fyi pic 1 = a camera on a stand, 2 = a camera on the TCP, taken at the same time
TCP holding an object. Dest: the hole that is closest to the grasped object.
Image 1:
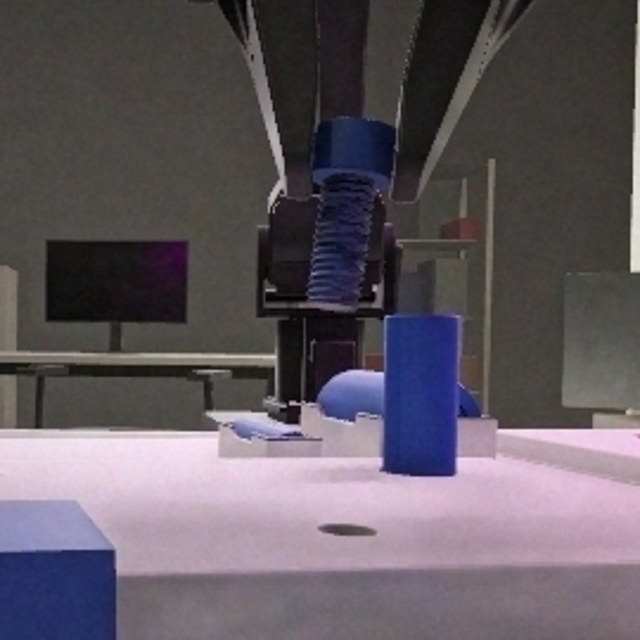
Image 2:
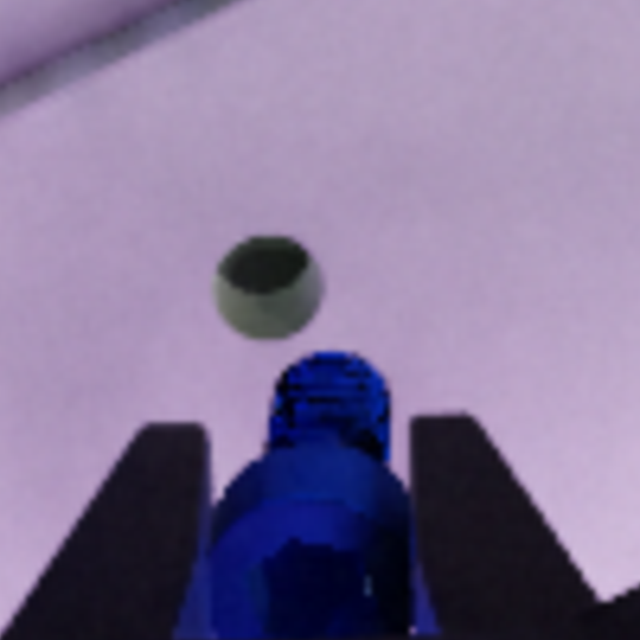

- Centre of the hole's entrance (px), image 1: [347, 529]
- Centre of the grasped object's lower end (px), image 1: [332, 306]
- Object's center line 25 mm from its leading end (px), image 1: [355, 151]
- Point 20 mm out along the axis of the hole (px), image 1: [349, 403]
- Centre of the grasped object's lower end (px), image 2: [331, 402]
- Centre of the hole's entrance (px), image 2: [268, 288]
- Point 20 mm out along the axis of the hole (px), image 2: [279, 361]
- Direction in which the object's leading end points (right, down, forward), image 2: [0.07, -0.21, 0.97]
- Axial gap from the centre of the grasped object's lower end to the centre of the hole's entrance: 35 mm
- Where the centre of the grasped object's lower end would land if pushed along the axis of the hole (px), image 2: [303, 267]
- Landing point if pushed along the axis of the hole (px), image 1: [328, 530]
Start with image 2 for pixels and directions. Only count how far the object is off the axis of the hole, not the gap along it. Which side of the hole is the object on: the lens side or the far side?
the lens side
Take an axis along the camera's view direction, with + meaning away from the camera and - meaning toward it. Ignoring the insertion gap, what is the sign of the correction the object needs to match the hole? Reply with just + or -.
+
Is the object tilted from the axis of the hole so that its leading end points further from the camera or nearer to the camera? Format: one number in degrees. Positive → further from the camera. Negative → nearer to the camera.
-5
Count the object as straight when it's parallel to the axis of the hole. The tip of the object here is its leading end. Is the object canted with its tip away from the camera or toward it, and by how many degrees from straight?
Tip toward the camera, 5°
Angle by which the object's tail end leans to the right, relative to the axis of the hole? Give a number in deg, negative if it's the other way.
-8
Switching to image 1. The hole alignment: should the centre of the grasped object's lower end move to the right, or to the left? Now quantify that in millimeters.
Right, 3 mm
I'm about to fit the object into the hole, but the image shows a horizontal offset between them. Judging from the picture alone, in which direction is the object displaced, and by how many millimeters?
Left, 3 mm.
